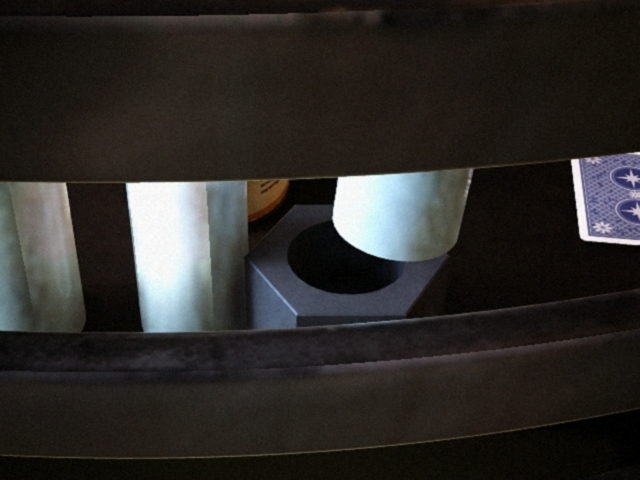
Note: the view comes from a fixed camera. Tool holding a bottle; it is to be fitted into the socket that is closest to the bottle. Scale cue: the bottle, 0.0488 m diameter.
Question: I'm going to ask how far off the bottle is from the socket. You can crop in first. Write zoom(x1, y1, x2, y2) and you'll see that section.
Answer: zoom(170, 90, 520, 440)
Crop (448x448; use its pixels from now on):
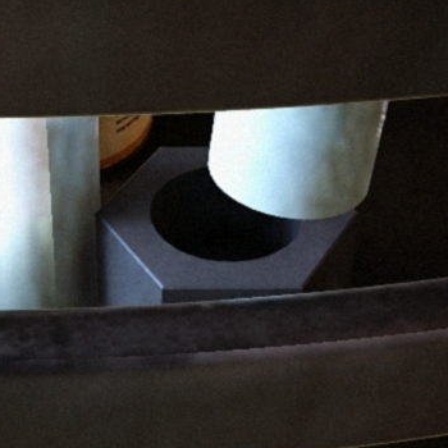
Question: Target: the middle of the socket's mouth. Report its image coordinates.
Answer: (227, 211)
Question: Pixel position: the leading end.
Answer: (288, 170)
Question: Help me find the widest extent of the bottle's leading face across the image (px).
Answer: 162 px
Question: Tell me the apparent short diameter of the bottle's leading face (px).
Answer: 89 px
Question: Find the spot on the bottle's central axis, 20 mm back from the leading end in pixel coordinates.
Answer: (299, 114)
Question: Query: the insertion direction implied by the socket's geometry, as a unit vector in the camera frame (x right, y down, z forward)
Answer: [-0.02, 0.79, 0.61]
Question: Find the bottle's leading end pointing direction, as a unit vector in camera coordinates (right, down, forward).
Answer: [-0.12, 0.81, 0.57]
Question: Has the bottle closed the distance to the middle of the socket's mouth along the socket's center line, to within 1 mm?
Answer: no
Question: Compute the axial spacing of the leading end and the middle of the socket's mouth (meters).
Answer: 0.0317 m
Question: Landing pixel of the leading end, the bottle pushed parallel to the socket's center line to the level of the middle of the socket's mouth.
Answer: (282, 251)
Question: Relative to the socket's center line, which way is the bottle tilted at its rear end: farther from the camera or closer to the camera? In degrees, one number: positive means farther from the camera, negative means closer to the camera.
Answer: +3
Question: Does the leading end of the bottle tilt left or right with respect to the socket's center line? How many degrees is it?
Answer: left, 6°
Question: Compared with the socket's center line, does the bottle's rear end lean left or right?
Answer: right
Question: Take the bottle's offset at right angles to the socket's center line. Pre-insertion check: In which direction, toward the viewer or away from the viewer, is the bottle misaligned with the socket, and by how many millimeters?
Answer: Toward the viewer, 18.8 mm
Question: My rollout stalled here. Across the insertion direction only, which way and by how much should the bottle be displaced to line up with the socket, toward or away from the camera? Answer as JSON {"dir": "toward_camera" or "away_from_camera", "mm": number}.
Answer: {"dir": "away_from_camera", "mm": 18.8}
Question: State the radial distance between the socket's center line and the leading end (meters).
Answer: 0.0264 m
